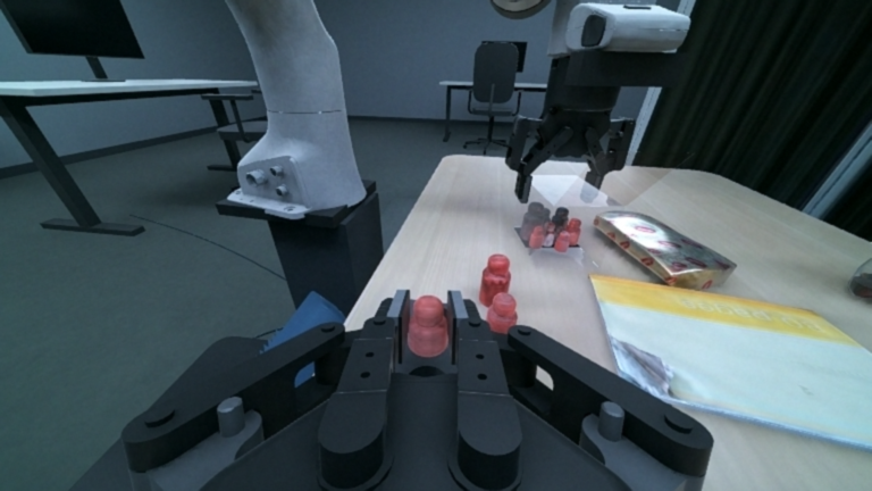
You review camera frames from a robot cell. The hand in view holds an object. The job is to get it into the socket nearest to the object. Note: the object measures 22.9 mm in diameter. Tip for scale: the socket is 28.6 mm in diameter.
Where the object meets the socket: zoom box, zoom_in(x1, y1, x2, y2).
zoom_in(320, 260, 480, 420)
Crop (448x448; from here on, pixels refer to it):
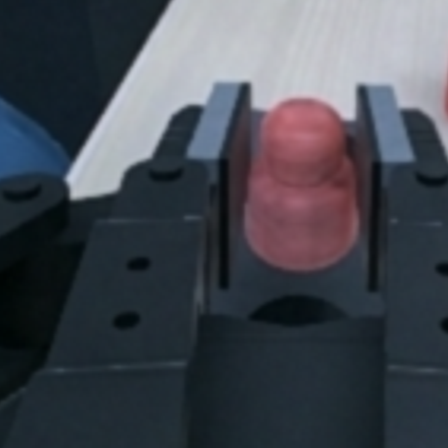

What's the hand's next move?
Swing the object's back end 5° nearer to the camera, pivoting on its leading end. Move the object 10.7 mm nearer to the camera. Then slide it straight in.

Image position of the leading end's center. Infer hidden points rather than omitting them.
(301, 228)

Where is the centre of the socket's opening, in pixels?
(298, 354)

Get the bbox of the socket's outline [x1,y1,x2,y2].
[230, 295, 365, 423]

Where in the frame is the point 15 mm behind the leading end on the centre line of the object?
(302, 172)

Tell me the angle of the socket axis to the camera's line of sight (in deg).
32

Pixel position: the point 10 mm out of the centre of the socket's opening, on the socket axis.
(298, 325)

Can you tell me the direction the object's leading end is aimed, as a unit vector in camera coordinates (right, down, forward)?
[-0.02, 0.89, 0.45]

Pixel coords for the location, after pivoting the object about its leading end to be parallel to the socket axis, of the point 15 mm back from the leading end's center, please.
(301, 176)

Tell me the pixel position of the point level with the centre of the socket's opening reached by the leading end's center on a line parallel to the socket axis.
(300, 309)

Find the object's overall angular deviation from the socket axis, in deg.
5
